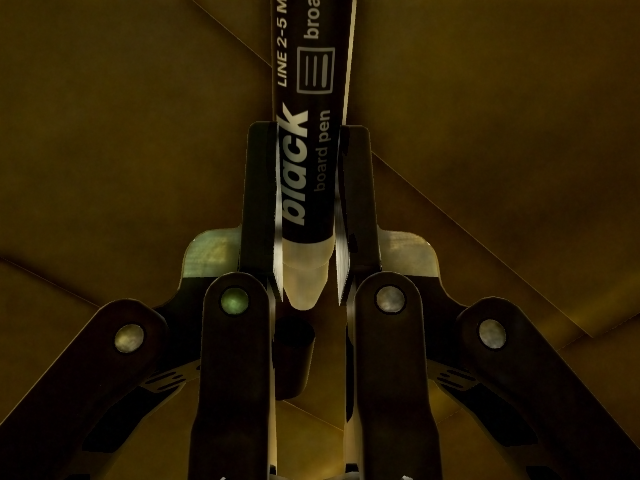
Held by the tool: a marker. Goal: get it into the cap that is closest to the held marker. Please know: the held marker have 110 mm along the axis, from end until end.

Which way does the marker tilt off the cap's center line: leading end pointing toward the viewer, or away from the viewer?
away

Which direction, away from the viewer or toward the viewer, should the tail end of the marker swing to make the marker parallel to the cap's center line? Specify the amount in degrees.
4° away

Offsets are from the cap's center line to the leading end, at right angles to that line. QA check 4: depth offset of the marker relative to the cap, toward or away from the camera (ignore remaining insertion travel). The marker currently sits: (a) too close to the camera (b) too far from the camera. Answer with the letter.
a

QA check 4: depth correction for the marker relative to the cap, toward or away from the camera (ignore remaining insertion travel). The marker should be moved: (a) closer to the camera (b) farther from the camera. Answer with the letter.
b

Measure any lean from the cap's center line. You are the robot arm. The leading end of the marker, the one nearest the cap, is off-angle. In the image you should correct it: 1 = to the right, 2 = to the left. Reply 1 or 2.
2

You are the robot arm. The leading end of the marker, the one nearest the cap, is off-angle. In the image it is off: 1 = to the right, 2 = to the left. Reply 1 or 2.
1

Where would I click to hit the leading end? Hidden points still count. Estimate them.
(302, 301)

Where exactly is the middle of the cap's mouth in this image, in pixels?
(293, 331)

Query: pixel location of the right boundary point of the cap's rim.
(314, 337)

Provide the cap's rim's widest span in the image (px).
43

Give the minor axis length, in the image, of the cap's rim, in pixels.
30

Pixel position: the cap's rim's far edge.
(297, 317)

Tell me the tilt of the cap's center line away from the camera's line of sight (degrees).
47

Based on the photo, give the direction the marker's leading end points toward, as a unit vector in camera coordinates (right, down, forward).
[-0.05, 0.82, 0.57]

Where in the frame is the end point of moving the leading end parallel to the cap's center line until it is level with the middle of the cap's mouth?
(293, 337)

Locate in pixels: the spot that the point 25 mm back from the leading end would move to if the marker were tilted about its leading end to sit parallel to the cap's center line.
(320, 236)

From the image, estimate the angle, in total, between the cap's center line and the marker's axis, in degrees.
10
